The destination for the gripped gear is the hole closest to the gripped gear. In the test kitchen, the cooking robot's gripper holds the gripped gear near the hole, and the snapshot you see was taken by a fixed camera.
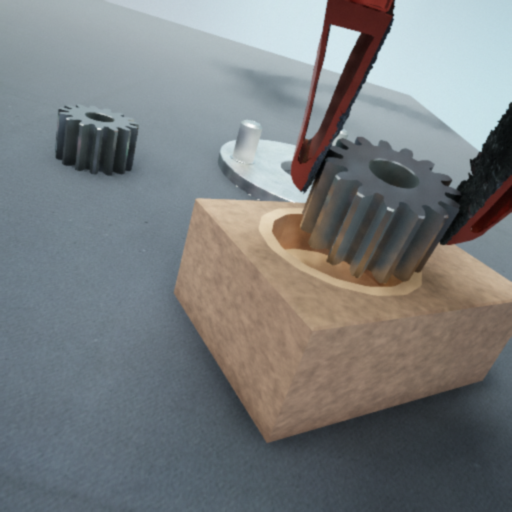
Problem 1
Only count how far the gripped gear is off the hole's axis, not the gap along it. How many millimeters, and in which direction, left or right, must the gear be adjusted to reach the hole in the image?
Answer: 5.4 mm, left
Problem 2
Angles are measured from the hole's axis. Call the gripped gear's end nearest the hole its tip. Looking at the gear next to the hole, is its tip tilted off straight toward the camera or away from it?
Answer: Its tip is tilted off away from the camera.
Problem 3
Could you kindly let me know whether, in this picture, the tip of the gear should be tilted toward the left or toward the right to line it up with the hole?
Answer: The tip should be tilted toward the right.
